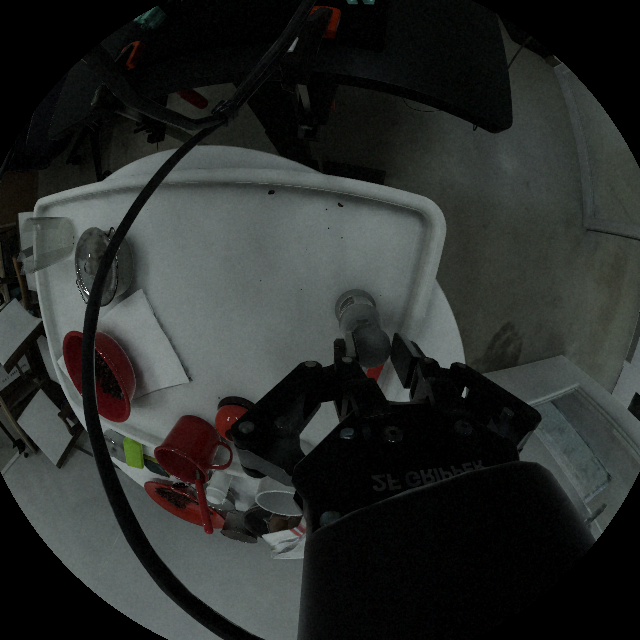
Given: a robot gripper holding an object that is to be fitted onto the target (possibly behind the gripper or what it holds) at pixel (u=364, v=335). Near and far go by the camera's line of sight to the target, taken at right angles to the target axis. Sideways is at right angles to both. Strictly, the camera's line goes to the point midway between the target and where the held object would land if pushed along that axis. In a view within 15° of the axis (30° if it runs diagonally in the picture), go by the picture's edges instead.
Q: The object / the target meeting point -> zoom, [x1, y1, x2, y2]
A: [310, 280, 410, 380]
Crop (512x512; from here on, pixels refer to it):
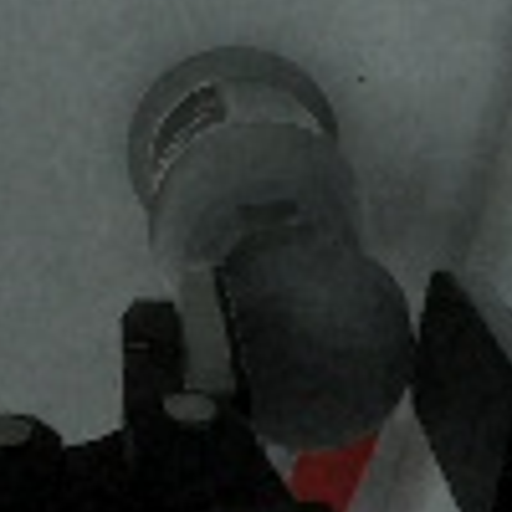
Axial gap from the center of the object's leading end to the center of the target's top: 23.5 mm
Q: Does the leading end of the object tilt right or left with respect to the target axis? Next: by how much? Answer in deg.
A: 0°
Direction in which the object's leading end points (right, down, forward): [0.02, -0.37, 0.93]
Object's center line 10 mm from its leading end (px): [320, 373]
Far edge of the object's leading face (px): [335, 422]
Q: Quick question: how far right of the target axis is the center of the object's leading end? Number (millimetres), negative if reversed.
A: 1.7
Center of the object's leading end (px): [308, 339]
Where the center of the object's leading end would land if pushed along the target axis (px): [285, 271]
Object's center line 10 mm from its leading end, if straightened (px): [320, 373]
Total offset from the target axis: 2.4 mm
